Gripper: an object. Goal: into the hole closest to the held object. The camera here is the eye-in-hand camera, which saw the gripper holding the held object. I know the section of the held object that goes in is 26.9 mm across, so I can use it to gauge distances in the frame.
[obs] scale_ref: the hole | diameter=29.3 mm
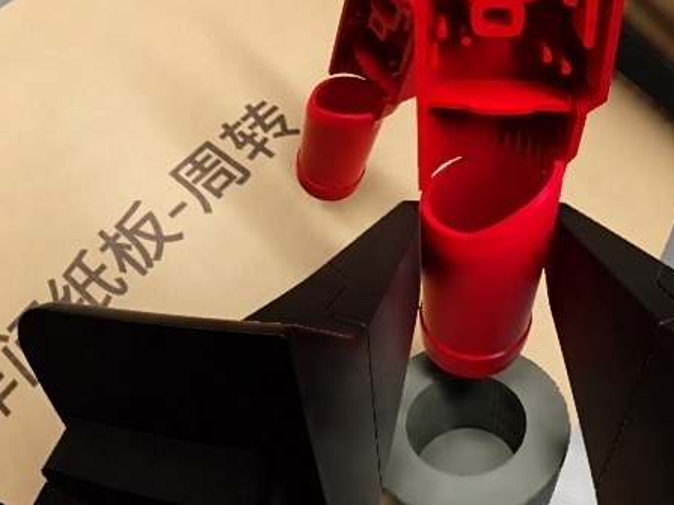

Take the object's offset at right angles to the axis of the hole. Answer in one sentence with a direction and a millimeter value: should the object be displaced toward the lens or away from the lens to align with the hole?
It should be displaced 19 mm toward the lens.
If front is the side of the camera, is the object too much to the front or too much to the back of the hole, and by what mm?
Too much to the back, 19 mm.
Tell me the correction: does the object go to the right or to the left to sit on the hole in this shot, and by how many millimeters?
To the left, 2 millimeters
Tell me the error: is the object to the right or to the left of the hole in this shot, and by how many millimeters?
To the right, 2 millimeters
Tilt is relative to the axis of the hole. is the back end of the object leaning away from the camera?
no
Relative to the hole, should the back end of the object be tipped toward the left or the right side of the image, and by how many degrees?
Toward the left side, 4 degrees
